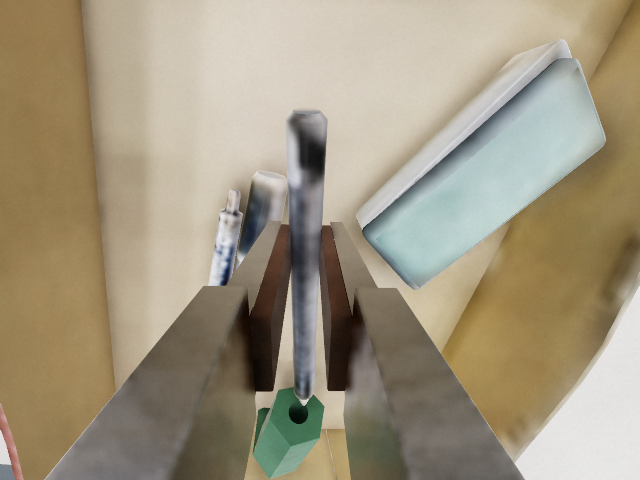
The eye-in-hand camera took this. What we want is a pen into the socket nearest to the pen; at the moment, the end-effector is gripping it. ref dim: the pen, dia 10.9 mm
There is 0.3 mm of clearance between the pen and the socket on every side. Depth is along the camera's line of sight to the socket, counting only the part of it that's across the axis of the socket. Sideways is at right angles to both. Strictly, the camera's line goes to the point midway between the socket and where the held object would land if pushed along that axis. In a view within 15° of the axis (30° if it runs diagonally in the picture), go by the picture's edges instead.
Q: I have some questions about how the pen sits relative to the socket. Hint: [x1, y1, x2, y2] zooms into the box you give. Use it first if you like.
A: [240, 350, 340, 450]
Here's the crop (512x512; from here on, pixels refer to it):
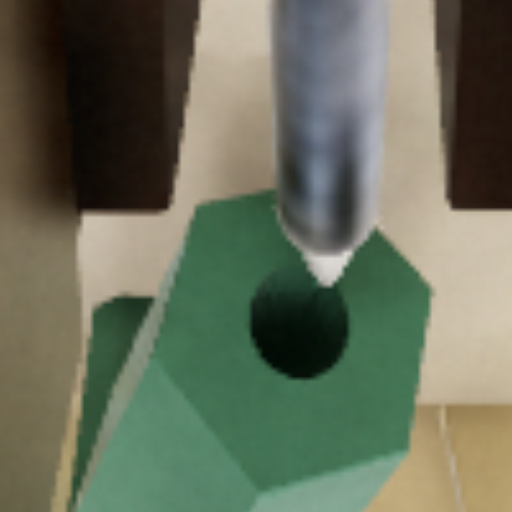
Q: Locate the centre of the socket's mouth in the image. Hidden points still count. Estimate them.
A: [299, 320]
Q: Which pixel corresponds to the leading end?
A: [327, 281]
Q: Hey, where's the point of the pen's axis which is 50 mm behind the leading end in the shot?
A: [329, 56]
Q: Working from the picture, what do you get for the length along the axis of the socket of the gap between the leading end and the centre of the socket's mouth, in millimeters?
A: 0.9 mm
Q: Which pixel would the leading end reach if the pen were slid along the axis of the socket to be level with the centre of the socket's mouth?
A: [325, 285]
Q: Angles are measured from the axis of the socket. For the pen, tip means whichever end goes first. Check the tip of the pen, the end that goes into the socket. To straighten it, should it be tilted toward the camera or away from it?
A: Toward the camera
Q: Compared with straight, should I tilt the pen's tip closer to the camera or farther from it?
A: Closer to the camera.
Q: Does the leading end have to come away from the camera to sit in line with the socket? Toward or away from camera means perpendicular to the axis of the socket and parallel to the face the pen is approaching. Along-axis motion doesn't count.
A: no
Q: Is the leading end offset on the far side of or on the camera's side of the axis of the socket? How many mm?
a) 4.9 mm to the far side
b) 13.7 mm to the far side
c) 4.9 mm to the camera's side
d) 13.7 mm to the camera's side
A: a
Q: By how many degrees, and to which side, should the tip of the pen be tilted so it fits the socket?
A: 12° to the left
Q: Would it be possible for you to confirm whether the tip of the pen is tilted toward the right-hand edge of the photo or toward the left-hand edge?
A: It is tilted toward the right-hand edge.
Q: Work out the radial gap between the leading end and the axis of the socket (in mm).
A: 4.9 mm
